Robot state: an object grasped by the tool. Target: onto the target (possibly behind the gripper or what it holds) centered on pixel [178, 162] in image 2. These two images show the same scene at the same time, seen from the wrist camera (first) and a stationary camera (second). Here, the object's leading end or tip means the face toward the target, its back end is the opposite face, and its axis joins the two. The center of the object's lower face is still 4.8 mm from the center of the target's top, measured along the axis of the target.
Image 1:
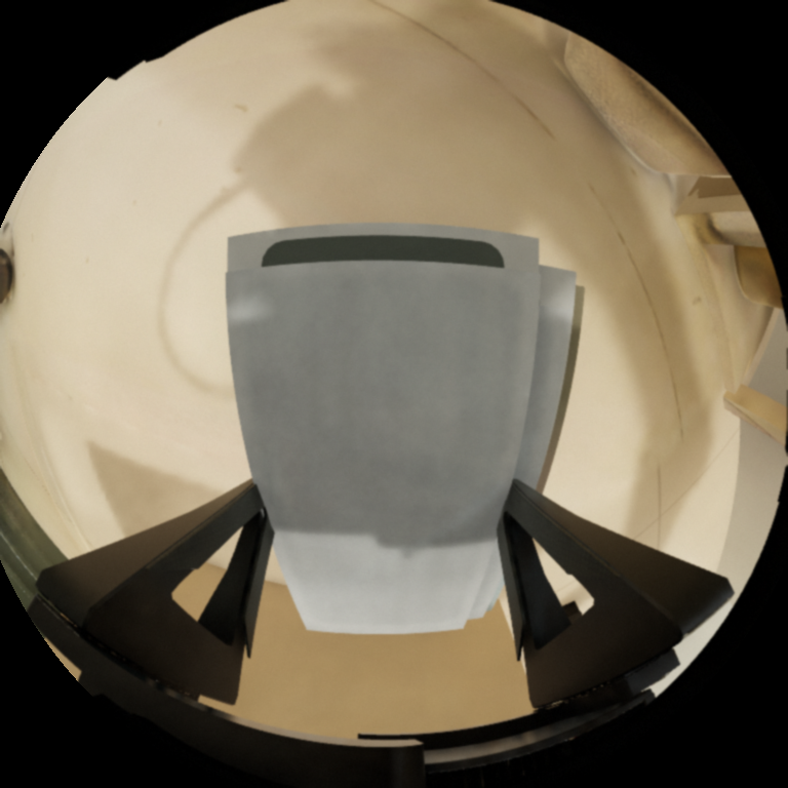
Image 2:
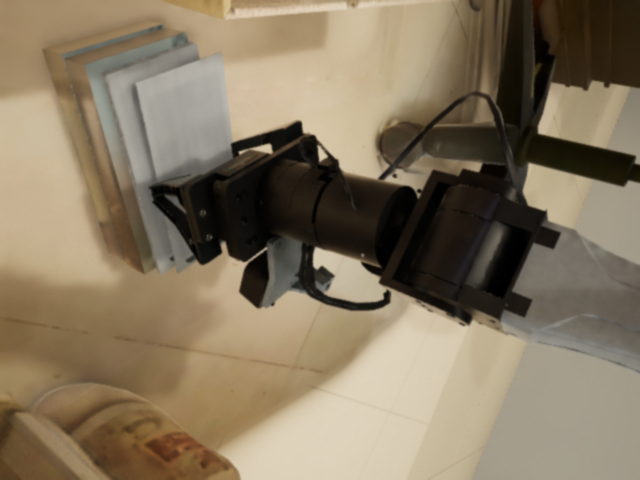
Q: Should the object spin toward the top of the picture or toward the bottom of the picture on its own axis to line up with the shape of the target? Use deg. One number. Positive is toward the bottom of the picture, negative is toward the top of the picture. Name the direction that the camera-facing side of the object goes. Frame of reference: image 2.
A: 1
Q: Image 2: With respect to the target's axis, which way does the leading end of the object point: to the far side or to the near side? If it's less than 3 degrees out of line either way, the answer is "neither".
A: neither
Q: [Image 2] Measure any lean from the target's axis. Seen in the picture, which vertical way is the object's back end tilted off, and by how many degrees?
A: Down, 2°
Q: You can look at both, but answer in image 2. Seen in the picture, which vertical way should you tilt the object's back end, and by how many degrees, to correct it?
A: Up, 2°
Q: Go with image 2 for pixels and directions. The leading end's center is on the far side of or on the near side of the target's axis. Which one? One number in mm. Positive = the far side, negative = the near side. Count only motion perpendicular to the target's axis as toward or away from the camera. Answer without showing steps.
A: 17.7
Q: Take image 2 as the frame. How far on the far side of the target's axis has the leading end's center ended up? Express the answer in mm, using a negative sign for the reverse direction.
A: 17.7
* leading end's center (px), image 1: [383, 520]
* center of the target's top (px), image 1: [421, 530]
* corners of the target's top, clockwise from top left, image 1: [273, 277], [574, 287], [483, 618], [337, 625]
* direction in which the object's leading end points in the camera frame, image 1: [-0.03, -0.32, 0.95]
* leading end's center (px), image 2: [197, 169]
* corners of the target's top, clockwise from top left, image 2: [106, 75], [198, 42], [230, 225], [161, 270]
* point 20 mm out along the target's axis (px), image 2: [195, 169]
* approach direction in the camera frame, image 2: [-0.79, -0.32, 0.52]
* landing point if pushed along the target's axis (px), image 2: [193, 167]
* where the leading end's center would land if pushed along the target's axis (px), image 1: [383, 510]
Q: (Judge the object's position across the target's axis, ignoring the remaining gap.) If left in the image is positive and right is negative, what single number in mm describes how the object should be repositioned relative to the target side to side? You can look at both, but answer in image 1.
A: -13.3 mm
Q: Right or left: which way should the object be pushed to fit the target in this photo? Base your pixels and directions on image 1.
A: It should be pushed to the right.
